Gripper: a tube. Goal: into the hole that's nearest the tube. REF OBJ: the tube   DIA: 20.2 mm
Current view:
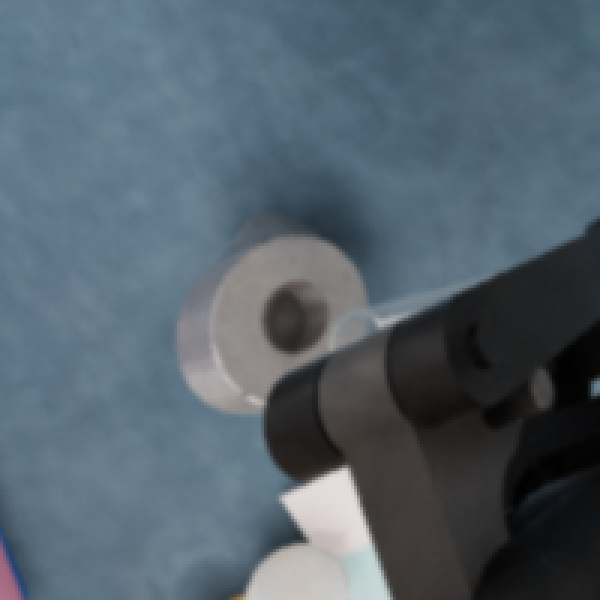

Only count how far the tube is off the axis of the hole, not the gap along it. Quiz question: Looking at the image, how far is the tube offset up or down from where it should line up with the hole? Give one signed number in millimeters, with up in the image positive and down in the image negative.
-13.6 mm
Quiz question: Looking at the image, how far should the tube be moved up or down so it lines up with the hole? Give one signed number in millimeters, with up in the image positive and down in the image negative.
+13.6 mm
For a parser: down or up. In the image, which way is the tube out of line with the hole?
down
